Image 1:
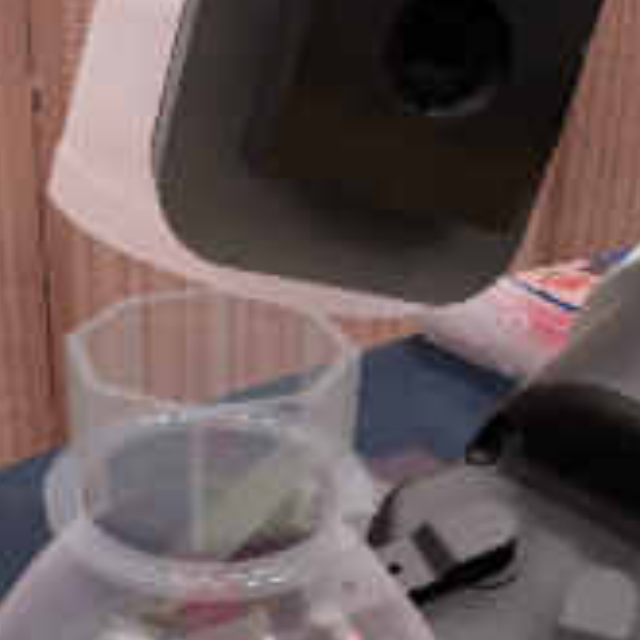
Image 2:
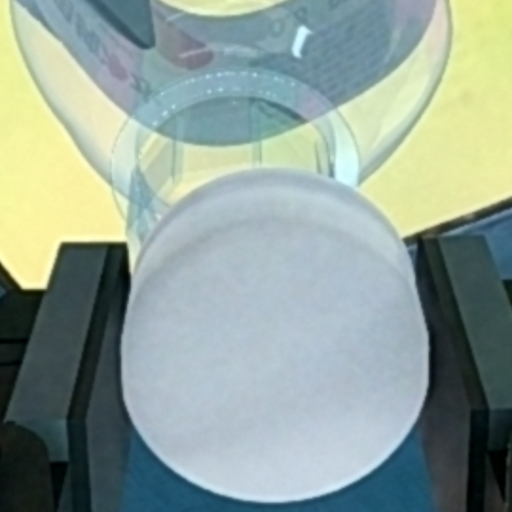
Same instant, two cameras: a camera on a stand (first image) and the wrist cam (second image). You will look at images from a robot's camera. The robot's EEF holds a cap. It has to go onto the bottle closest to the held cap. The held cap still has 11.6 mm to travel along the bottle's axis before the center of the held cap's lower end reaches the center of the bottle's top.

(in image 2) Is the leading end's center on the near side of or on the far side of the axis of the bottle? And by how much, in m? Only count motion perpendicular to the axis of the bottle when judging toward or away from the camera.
Near side, 0.002 m

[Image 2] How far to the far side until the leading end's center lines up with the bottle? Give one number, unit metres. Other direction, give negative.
0.002

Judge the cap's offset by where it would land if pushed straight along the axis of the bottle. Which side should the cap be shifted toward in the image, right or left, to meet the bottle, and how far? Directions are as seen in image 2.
Left, 4 mm

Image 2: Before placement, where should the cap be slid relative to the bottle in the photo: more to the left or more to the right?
It should be slid more to the left.

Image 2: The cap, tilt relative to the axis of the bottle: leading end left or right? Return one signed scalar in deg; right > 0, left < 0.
0

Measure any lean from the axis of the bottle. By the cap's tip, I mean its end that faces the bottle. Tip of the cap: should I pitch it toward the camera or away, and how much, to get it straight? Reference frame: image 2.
Toward, 14°

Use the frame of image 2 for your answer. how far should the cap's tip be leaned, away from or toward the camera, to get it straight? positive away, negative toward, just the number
-14°
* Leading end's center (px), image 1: (245, 231)
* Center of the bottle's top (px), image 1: (211, 341)
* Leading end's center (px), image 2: (273, 300)
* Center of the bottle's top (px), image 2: (237, 250)
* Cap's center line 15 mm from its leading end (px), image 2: (275, 363)
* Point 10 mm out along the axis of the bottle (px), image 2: (237, 305)
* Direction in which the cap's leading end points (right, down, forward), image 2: [-0.05, -0.32, 0.95]
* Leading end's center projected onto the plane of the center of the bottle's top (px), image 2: (271, 237)
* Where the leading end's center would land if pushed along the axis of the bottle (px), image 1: (240, 360)
